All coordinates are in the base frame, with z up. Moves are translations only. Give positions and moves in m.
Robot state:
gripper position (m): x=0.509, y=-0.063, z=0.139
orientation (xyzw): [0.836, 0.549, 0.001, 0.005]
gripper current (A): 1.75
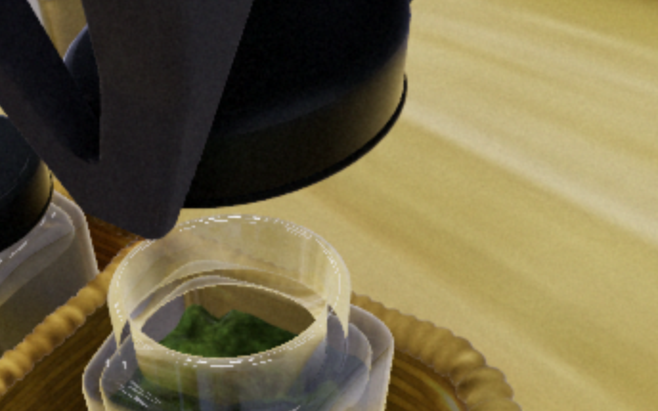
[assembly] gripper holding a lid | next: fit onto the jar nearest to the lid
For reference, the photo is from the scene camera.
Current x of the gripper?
0.509 m

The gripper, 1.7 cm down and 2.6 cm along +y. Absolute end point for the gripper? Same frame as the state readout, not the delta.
x=0.509, y=-0.037, z=0.122
